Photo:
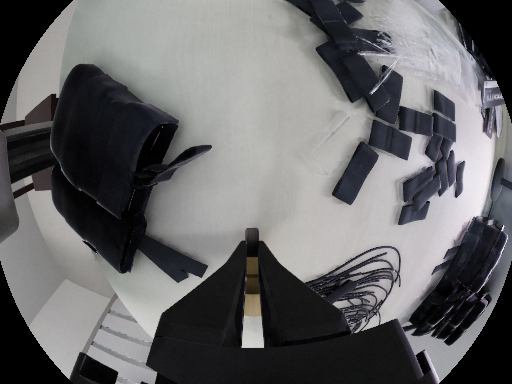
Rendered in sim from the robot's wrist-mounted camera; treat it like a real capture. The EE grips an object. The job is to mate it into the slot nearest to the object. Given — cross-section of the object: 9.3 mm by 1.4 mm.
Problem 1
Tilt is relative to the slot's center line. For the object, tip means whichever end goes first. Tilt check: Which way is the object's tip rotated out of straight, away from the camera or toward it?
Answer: The tip is rotated 12° toward the camera.
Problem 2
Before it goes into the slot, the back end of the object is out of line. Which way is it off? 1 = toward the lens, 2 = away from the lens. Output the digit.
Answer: 2
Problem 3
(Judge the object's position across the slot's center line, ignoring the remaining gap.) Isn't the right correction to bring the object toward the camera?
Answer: Yes
